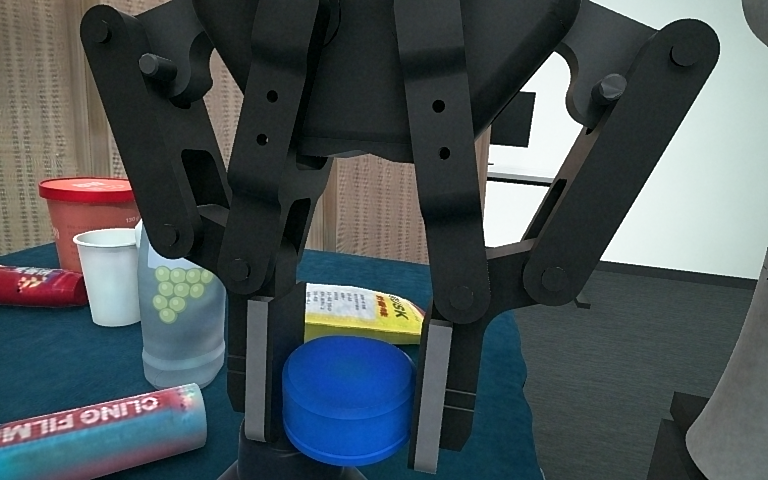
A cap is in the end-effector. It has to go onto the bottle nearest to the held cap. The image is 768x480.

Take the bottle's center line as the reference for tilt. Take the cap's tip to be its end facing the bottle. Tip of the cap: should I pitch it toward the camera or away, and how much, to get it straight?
Toward, 7.7°
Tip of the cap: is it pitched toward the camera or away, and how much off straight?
Away, 7.7°
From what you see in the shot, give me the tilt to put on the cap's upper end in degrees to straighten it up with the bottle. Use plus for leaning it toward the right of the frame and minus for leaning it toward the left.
2.8°
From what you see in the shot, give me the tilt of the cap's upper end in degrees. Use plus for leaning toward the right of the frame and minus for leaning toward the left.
-2.8°
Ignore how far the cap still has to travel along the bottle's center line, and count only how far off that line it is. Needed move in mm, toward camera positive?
-6 mm
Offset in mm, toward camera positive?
6 mm
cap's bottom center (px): [350, 413]
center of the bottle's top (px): [293, 420]
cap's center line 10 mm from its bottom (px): [350, 382]
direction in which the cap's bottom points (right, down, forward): [-0.04, 0.93, 0.37]
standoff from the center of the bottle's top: 6 mm
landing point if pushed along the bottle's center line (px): [348, 434]
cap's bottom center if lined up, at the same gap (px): [293, 399]
